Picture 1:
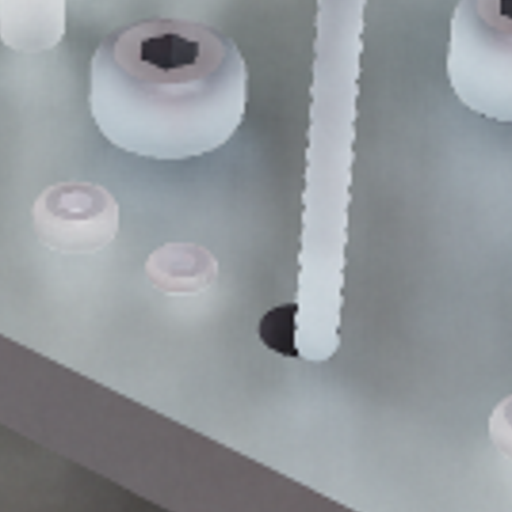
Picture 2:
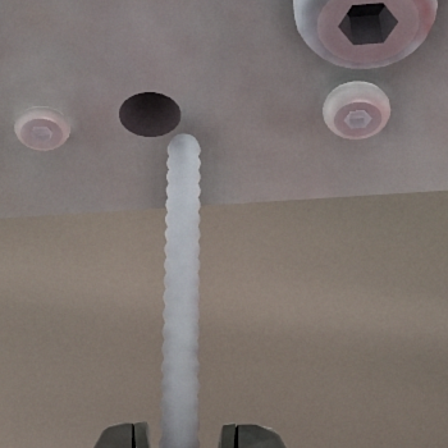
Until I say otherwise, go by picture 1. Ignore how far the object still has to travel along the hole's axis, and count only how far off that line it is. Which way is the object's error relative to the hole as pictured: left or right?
Right

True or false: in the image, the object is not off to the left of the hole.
True

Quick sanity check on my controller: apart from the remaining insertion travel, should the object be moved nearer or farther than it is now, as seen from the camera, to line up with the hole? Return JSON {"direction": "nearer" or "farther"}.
{"direction": "farther"}
